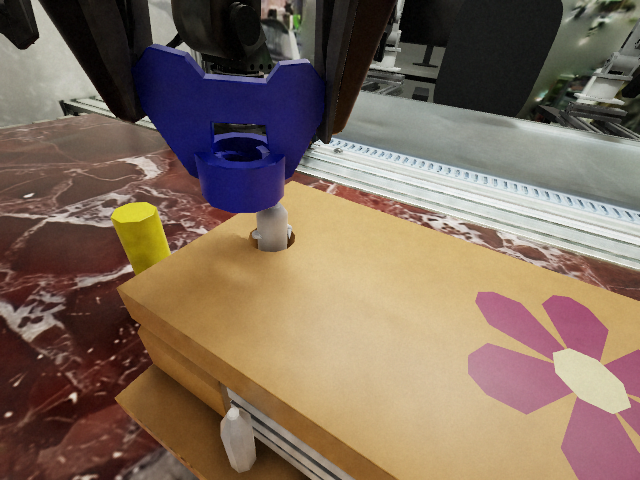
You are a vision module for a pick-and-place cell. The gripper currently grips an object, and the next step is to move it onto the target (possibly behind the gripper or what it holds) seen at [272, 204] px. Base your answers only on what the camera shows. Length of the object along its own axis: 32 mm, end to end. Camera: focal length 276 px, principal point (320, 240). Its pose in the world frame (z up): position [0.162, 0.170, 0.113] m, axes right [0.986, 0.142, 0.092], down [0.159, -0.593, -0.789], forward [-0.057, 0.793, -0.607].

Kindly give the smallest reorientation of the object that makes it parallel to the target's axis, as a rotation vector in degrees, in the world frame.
[-3, -2, 0]
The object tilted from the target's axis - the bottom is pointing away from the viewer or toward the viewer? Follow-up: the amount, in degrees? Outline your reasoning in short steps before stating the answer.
If it were straight, the object would be seen about 62° from end-on
It's seen about 58° from end-on
Its tail end leans 62 - 58 = 4° toward the viewer, so its bottom points away from the viewer
Final answer: 4° away
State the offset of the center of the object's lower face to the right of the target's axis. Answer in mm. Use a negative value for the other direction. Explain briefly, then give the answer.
Bottom at (244, 191), target at (272, 204)
Gap along the axis ≈ 3.9 mm
Pushed straight on, it lands at (245, 204)
Its miss has a component of 26.2 px to the left
Scale that way ≈ 3.58 px/mm
Offset = 26.2 / 3.58 = 7.3 mm
Final answer: -7.3
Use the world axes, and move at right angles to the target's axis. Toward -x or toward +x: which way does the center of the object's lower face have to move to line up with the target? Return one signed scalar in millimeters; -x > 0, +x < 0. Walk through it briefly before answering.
Move to the right ≈ 7.3 mm, along [0.94, 0.33, 0.00]
Move away from the viewer ≈ -0.4 mm, along [-0.33, 0.94, 0.00]
x: 7.3 × 0.94 + -0.4 × -0.33 = 7.0 mm
Final answer: -7.0
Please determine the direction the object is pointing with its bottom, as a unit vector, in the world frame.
[-0.03, 0.06, -1.00]
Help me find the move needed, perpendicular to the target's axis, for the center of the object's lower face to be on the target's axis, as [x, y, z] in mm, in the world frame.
[7.0, 2.1, 0.0]
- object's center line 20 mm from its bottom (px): (238, 115)
